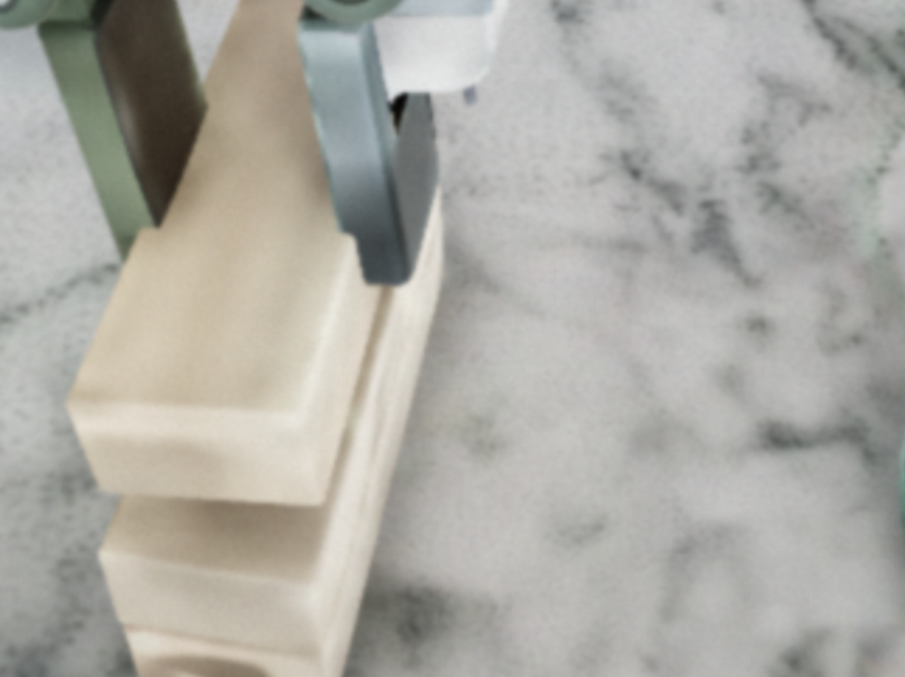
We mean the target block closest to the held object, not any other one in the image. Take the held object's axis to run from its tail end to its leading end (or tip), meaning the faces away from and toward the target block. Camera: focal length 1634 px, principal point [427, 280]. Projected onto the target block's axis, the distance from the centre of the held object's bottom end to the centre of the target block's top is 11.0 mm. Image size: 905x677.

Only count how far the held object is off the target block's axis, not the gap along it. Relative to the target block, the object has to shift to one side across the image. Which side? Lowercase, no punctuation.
left
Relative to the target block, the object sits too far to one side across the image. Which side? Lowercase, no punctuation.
right
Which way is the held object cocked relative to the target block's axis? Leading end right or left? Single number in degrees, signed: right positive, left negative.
5.2
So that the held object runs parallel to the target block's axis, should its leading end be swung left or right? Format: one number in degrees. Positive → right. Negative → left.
-5.2
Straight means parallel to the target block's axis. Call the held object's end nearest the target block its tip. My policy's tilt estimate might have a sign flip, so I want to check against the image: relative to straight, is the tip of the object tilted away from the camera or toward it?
The tip is tilted toward the camera.
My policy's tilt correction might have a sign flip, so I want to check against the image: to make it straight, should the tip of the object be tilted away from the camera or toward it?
The tip should be tilted away from the camera.
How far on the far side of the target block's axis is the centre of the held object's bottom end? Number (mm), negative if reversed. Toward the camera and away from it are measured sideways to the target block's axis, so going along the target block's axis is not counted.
0.5
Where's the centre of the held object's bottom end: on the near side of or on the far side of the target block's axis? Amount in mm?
0.5 mm to the far side
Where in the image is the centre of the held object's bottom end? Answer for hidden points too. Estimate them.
[290, 256]
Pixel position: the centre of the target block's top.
[286, 321]
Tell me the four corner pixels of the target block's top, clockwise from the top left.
[264, 113], [442, 133], [315, 592], [91, 558]
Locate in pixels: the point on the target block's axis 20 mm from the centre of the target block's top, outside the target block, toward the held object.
[272, 208]
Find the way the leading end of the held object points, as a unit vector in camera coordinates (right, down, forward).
[0.12, 0.72, 0.69]
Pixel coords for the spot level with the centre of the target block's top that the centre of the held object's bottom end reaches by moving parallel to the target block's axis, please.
[298, 316]
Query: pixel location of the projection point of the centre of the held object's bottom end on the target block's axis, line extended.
[279, 261]
